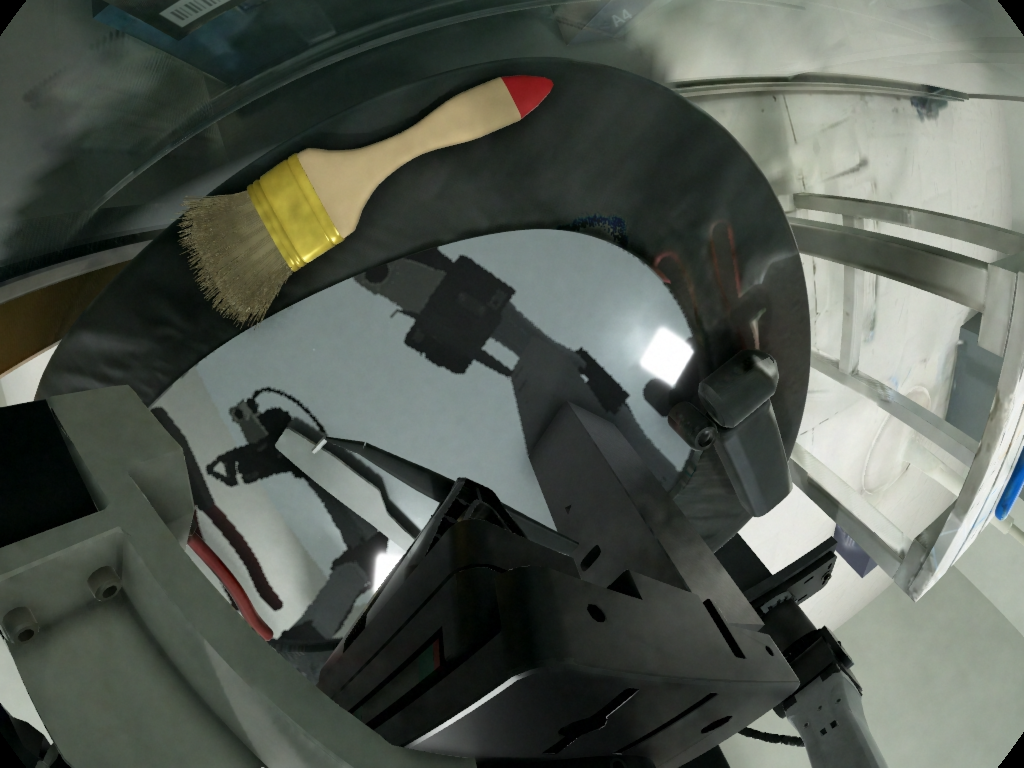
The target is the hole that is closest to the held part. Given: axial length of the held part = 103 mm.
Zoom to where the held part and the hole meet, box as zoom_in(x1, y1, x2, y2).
zoom_in(470, 480, 620, 630)
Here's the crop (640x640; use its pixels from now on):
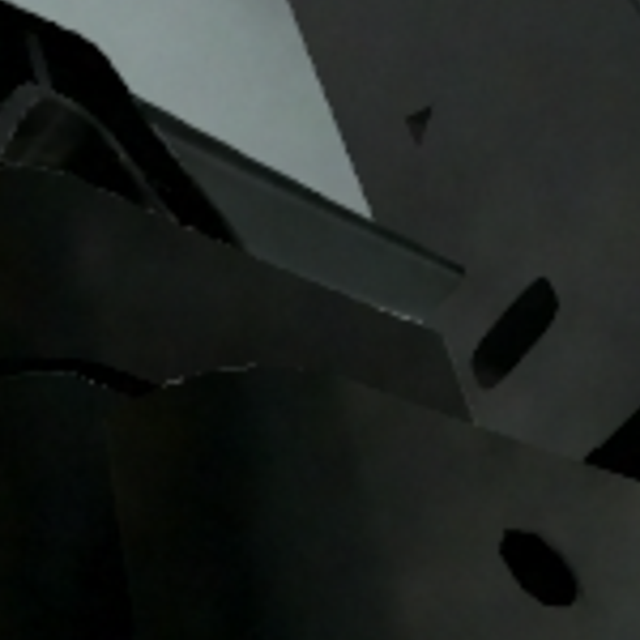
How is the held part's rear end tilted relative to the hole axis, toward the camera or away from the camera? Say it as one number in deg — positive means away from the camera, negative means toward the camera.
-1
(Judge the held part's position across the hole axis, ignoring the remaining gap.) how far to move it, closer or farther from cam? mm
farther, 3.6 mm
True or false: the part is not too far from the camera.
True
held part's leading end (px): (440, 294)
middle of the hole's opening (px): (513, 334)
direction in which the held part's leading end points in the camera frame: [0.80, 0.50, 0.33]
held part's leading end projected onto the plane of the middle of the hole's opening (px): (542, 321)
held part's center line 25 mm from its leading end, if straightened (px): (213, 227)
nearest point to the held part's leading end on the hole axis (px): (413, 307)
